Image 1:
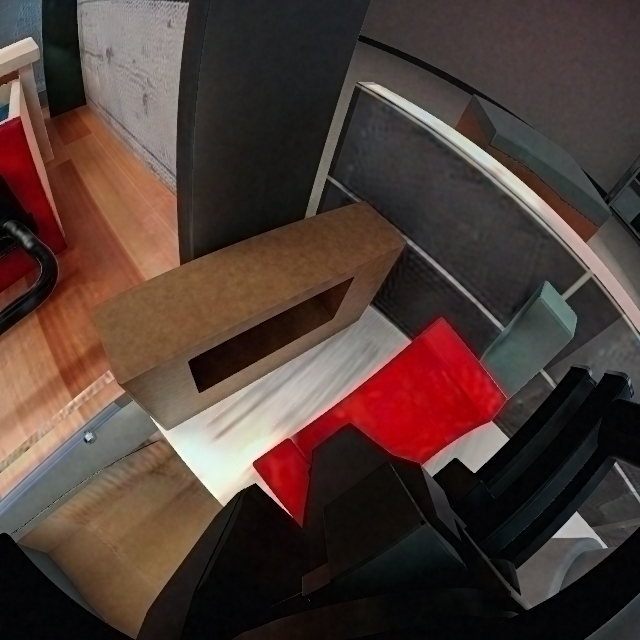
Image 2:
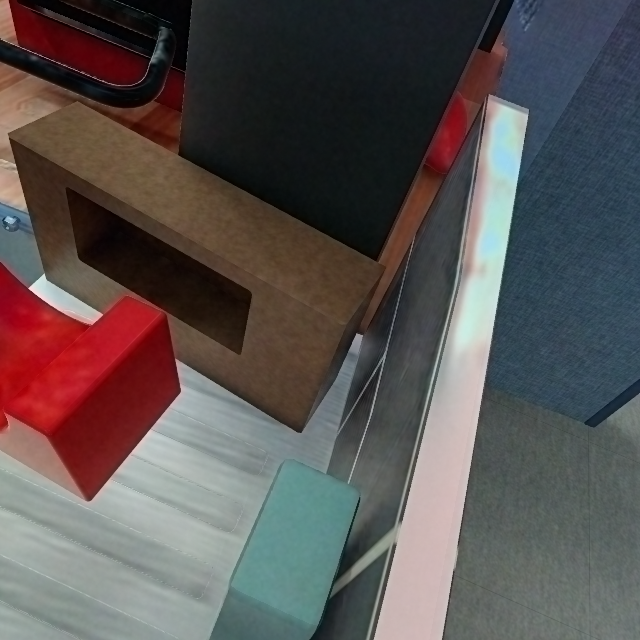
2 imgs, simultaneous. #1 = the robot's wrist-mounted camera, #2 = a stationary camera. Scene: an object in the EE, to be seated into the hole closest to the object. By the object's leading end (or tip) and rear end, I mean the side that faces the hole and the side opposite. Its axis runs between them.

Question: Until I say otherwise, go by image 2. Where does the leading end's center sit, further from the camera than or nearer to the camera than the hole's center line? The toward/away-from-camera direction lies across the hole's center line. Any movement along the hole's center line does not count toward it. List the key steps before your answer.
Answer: Image 2: leading end at (64, 300), hole at (156, 274)
Image 1: leading end at (347, 394), hole at (275, 335)
Let g be the gap along the axis, d the offset away from image 2's camera, and s the offset downward in image 2
s ≈ -9.0 mm
In image 2 it looks 19.1 mm out along the axis: 0.85 g + 0.52 d + 0.02 s = 19.1
In image 1 it looks 6.2 mm across the axis (right is positive): -0.81 d + 0.59 s = 6.2
Solving: g = 31.4 mm, d = -14.2 mm
So: nearer
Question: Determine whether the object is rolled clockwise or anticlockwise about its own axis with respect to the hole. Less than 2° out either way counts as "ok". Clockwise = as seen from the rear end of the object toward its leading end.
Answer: anticlockwise
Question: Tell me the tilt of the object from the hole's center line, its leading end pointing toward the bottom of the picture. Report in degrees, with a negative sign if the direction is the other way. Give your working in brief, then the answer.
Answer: Leading end at (64, 300)
10 mm back along its center line: (29, 330)
If it were straight, that would be at (27, 328)
The difference has a component of 2.2 px toward the bottom of the picture
At about 4.98 px/mm, that's 2.2 / 4.98 = 0.4 mm
Its rear end leans asin(0.4 / 10) = 2° that way, so its leading end points toward the top of the picture
So: -2
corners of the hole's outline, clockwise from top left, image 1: (187, 361), (355, 275), (333, 318), (199, 393)
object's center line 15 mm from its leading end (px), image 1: (381, 437)
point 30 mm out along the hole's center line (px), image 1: (328, 408)
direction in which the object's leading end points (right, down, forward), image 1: [-0.61, -0.75, 0.25]
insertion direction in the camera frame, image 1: [-0.59, -0.75, 0.30]
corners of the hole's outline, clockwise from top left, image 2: (64, 185), (252, 292), (240, 356), (78, 259)
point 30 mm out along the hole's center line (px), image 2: (77, 341)
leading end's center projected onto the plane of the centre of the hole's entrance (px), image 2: (155, 230)
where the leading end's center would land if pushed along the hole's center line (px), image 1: (282, 308)
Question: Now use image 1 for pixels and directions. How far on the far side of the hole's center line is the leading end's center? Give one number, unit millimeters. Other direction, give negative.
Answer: -15.4
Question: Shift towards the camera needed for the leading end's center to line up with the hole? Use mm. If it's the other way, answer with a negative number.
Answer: -15.4
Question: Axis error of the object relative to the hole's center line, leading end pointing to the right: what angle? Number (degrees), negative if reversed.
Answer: -1
